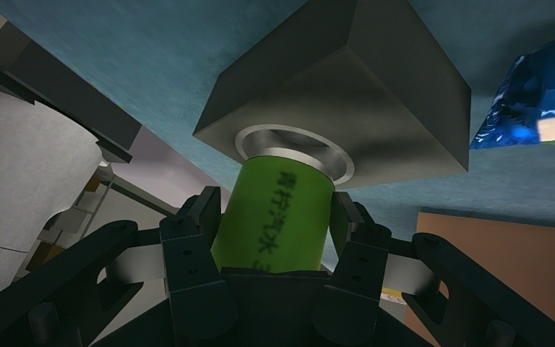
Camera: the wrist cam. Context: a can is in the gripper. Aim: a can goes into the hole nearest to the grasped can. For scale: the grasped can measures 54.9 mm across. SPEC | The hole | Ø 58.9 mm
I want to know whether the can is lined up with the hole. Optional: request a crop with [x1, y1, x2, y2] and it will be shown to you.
[140, 70, 390, 320]
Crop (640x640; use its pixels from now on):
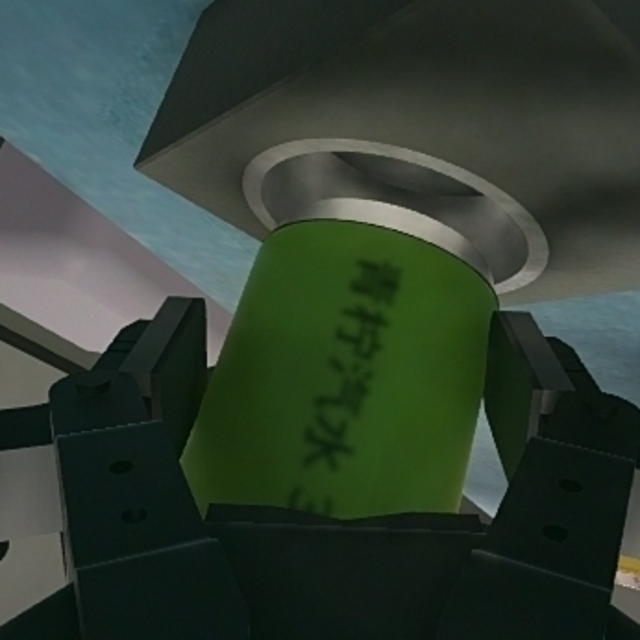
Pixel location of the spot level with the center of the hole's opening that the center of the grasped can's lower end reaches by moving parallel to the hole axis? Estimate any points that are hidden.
[388, 249]
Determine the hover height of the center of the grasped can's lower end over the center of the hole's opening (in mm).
2 mm
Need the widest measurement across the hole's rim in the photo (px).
276 px
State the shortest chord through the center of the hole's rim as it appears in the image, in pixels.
121 px
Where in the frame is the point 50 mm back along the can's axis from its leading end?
[322, 473]
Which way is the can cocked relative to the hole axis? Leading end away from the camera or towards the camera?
away
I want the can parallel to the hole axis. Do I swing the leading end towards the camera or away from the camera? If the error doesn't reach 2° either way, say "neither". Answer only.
towards
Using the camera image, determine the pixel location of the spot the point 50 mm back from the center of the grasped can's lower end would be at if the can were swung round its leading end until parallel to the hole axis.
[322, 476]
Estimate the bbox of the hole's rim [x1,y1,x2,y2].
[260, 151, 528, 289]
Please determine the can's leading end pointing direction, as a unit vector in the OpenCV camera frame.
[0.27, -0.86, 0.43]
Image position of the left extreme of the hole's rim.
[260, 192]
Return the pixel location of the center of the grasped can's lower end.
[385, 258]
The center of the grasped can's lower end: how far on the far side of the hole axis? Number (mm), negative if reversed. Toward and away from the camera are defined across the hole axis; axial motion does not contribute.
10
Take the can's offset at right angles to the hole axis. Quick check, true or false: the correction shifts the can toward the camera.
True
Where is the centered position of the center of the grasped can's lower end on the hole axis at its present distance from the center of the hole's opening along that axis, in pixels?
[388, 239]
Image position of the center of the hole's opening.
[390, 229]
